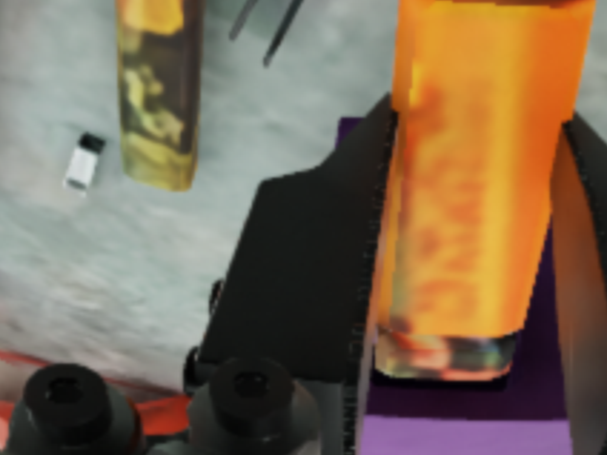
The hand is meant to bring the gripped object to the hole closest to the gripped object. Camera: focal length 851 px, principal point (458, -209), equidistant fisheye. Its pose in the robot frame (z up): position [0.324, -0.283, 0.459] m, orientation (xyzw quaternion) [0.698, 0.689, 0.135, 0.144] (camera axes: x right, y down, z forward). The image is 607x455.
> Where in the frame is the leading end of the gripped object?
(440, 361)
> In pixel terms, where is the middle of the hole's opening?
(442, 355)
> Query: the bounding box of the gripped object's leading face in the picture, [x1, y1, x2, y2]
[377, 339, 503, 383]
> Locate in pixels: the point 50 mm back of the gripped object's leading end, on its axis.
(472, 162)
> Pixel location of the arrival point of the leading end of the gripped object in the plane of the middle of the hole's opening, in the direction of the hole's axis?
(440, 365)
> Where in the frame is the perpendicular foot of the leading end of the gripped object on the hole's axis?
(443, 351)
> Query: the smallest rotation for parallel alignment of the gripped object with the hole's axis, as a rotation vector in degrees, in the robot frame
[0, 7, 2]
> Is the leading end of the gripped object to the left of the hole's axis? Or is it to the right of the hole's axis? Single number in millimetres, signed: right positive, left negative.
0
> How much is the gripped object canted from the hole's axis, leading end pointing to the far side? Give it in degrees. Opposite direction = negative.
-7
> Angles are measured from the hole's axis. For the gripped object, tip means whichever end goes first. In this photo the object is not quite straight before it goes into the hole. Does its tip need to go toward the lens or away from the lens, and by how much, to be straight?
Away from the lens, 7°
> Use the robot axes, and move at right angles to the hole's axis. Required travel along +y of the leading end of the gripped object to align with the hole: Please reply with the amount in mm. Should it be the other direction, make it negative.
0
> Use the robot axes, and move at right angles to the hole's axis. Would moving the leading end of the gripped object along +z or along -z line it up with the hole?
-z
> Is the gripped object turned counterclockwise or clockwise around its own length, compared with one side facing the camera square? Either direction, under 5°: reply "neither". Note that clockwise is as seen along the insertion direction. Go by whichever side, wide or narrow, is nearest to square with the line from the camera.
Counterclockwise
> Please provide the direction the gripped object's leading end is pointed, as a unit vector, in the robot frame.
[0.99, -0.12, 0.12]
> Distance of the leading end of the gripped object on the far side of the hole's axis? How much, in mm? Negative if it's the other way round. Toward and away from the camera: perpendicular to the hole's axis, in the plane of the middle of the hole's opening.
-2
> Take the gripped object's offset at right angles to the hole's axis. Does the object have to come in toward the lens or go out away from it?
out
